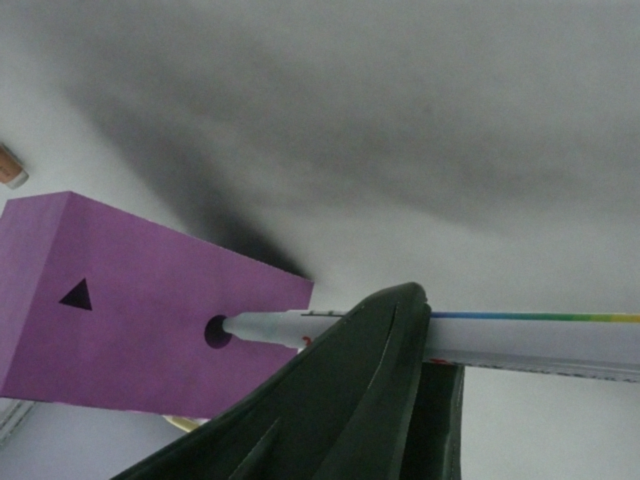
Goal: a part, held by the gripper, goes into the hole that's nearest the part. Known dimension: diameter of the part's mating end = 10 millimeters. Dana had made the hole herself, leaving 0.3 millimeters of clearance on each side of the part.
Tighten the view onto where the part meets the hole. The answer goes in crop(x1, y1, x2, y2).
crop(180, 270, 300, 390)
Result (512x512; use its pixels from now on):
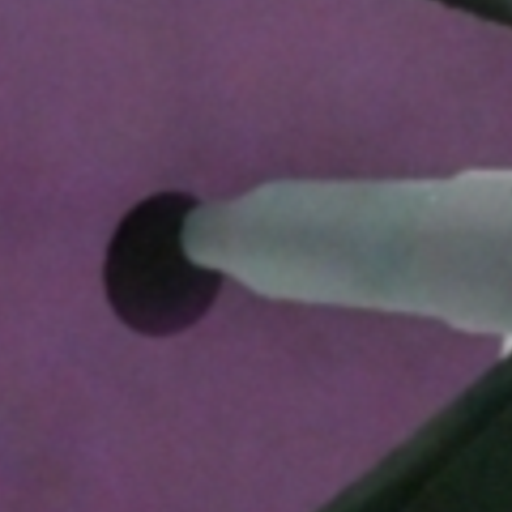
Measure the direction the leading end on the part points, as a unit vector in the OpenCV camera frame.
[-0.70, 0.08, 0.71]
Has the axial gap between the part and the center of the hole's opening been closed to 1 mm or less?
Yes
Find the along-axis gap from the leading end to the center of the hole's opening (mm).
0.4 mm
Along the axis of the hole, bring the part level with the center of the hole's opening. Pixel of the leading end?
(172, 232)
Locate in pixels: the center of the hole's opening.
(166, 263)
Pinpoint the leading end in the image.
(175, 232)
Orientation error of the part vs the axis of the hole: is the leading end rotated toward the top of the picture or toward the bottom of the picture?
Down
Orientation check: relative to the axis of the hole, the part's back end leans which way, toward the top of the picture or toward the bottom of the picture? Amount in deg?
Up, 5 degrees
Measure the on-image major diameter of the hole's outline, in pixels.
149 px
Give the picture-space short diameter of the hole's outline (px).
120 px
